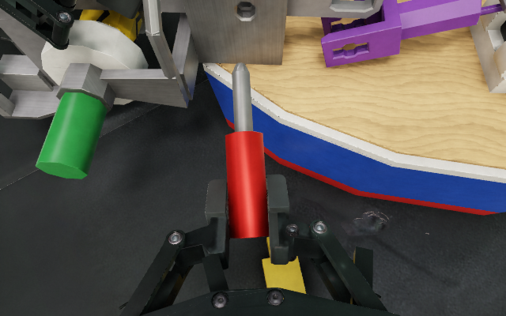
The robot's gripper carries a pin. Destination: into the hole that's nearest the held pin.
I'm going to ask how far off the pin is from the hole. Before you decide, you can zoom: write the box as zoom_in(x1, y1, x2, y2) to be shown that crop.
zoom_in(180, 0, 330, 150)
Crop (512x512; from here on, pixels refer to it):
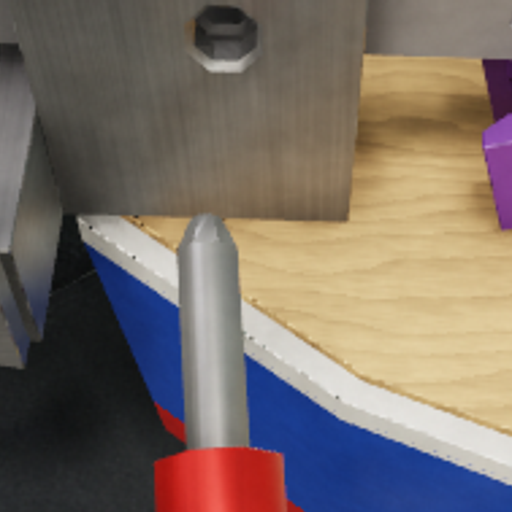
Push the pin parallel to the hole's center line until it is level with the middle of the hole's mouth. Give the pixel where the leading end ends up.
(223, 51)
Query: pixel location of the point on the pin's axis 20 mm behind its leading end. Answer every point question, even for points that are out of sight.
(213, 363)
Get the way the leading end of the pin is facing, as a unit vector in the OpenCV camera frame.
[-0.06, -0.98, 0.17]
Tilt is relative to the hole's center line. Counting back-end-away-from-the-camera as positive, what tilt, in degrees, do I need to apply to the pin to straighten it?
-13.3 degrees
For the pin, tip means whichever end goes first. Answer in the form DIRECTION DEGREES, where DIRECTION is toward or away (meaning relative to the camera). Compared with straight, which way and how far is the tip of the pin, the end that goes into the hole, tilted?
toward 13.3
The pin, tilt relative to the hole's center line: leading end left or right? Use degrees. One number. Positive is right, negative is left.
-8.3
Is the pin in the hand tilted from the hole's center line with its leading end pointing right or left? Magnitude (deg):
8.3° left
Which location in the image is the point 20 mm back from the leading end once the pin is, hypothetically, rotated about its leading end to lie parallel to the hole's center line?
(192, 345)
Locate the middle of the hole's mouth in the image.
(224, 38)
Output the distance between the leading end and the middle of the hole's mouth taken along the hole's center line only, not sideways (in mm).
31
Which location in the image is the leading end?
(205, 220)
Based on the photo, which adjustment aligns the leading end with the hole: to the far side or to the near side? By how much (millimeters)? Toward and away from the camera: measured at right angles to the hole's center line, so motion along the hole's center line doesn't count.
2 mm to the near side
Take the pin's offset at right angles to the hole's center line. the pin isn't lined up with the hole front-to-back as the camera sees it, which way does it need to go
forward, toward the camera
